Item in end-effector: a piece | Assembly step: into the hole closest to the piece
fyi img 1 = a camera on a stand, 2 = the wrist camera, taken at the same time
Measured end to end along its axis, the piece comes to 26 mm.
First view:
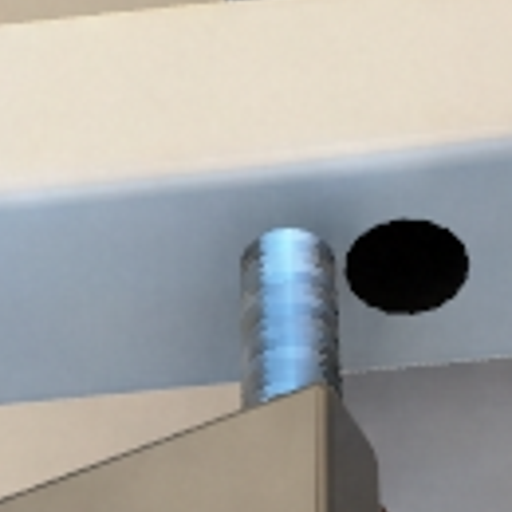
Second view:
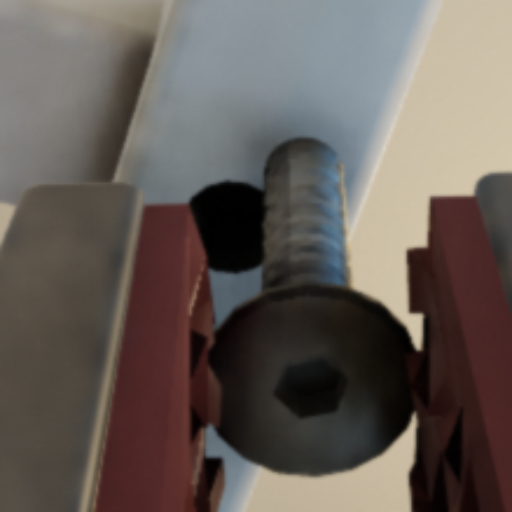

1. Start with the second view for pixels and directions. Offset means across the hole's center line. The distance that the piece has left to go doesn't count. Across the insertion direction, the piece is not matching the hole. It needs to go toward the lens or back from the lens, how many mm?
Back from the lens, 4.7 mm.
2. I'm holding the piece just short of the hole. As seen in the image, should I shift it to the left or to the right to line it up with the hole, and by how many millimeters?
To the left, 4.4 mm
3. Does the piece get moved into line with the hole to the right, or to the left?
left
